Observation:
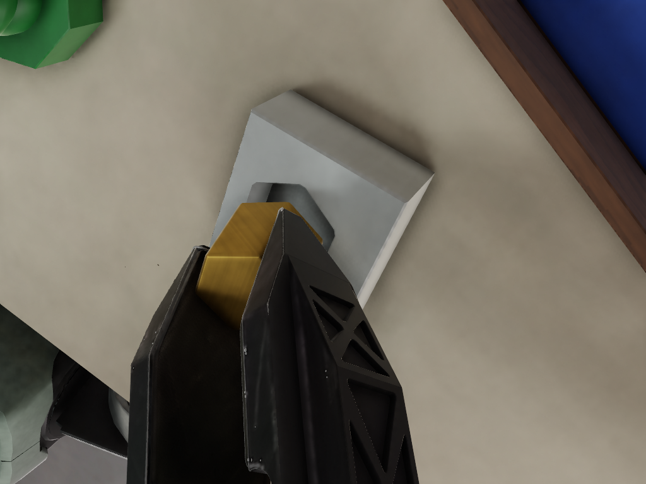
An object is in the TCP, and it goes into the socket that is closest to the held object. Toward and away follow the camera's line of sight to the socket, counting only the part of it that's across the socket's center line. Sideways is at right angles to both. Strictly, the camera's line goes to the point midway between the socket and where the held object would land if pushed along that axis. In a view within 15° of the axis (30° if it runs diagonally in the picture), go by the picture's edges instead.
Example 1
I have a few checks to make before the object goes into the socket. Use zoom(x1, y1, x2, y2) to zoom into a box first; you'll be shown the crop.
zoom(170, 120, 390, 340)
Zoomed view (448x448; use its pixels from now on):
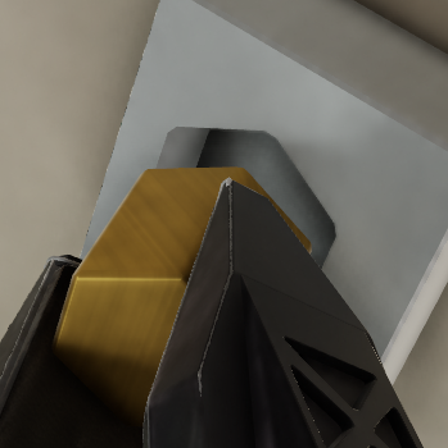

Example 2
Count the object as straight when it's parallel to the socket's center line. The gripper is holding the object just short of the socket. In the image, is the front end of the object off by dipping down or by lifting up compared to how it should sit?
up

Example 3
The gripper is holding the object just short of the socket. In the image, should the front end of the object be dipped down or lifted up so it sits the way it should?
down

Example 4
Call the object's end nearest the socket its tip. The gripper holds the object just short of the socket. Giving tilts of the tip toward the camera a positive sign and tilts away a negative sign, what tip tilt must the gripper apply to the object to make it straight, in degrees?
+2°

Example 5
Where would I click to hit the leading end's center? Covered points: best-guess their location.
[215, 241]

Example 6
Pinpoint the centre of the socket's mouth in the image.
[235, 221]

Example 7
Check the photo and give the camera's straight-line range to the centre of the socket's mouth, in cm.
15.5 cm

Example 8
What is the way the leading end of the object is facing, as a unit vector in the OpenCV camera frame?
[0.26, -0.57, 0.78]

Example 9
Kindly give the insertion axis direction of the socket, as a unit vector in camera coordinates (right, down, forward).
[0.45, -0.42, 0.79]

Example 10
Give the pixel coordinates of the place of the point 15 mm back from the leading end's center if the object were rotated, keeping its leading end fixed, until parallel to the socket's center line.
[140, 303]

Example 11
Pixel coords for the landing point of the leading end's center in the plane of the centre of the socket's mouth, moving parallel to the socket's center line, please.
[237, 223]
